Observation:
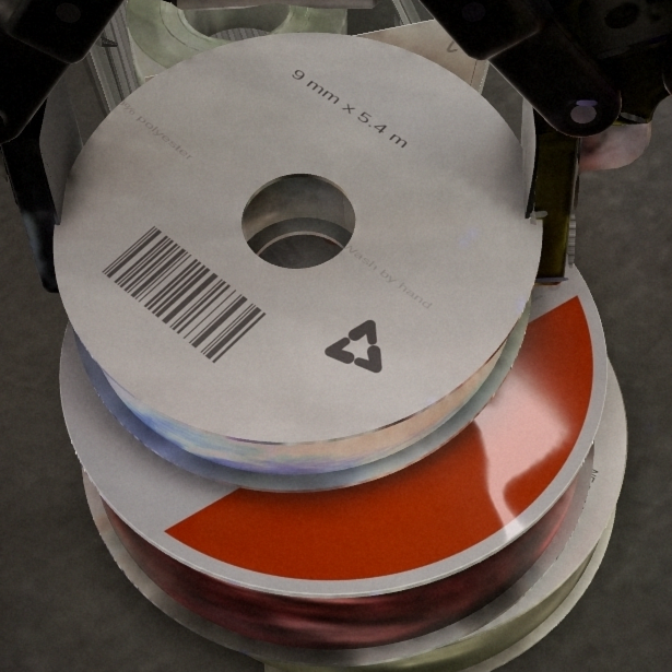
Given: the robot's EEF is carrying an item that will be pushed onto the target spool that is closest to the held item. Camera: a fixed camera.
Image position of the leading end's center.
[302, 280]
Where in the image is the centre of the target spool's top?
[335, 346]
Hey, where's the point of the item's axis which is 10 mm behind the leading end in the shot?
[298, 250]
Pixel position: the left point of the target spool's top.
[58, 359]
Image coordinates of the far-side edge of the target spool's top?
[325, 149]
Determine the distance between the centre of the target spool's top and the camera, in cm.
27.9 cm
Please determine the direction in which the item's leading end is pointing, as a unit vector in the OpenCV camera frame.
[0.00, 0.53, 0.85]
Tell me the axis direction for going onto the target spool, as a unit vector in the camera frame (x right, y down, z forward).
[-0.02, 0.64, 0.77]
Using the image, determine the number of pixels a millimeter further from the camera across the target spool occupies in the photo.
4.4
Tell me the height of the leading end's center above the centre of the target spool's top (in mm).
8.8
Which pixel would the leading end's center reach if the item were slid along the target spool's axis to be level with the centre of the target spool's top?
[304, 310]
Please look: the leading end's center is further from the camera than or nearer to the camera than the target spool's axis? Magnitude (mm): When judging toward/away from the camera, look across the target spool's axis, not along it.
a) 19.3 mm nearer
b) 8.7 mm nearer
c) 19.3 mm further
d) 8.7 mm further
d
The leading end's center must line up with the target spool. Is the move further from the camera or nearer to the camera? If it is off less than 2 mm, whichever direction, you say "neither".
nearer
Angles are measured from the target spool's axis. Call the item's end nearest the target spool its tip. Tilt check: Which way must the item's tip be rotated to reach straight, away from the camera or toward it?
The tip must be rotated 8° toward the camera.
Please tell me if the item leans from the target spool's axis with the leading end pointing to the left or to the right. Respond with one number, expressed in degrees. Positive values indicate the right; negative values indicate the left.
2
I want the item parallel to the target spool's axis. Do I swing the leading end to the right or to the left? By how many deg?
2° left
